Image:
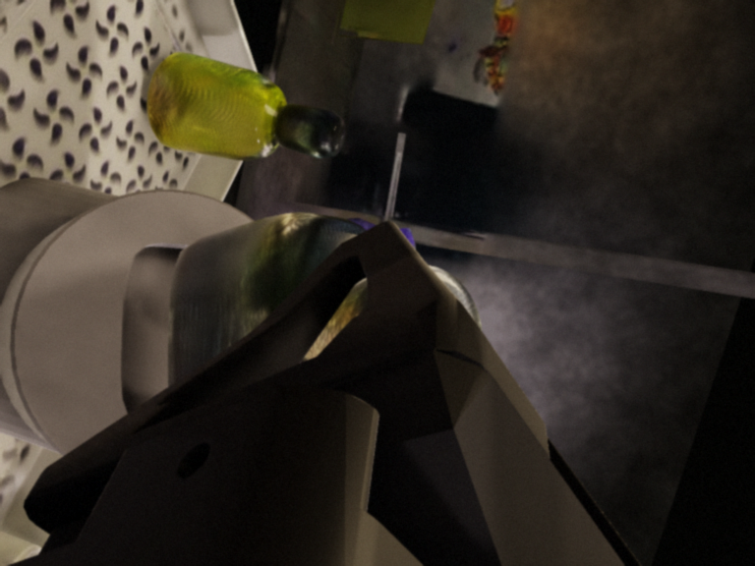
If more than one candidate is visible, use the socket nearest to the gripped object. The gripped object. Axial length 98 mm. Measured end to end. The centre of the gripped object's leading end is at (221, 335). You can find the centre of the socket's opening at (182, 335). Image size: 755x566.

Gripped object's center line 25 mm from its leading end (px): (257, 335)
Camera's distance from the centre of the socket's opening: 21.9 cm
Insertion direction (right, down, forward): [-0.63, 0.05, 0.78]
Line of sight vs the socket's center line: 21°
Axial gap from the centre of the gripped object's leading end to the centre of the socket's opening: 18.2 mm
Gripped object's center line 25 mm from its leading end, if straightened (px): (256, 336)
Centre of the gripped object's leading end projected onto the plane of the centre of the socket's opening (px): (199, 334)

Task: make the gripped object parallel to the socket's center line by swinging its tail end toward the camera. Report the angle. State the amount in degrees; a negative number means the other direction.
1

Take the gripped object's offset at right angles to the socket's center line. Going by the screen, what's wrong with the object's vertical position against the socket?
It's high

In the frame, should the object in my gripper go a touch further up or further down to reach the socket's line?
down

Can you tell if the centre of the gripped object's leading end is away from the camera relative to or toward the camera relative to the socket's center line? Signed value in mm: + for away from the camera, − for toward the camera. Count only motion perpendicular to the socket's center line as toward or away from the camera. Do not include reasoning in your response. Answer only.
6.2

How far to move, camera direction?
6.2 mm toward the camera.
